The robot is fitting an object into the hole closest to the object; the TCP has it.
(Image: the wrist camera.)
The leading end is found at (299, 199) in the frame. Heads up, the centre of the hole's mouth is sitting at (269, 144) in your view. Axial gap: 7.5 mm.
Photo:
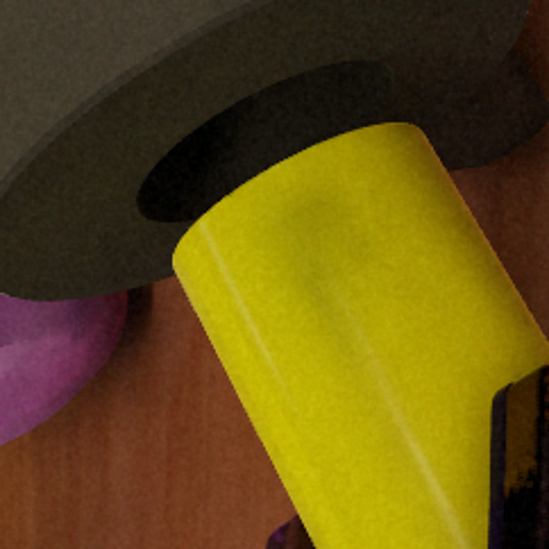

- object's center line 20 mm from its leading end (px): (390, 366)
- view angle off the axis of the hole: 71°
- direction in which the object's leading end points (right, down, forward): [-0.48, -0.83, 0.28]
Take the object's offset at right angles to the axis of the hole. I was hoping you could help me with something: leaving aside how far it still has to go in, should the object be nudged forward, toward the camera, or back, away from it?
back
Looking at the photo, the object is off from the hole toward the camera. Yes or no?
Yes
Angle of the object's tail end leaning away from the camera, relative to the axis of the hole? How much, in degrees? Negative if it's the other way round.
0
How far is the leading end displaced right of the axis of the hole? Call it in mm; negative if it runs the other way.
0.0
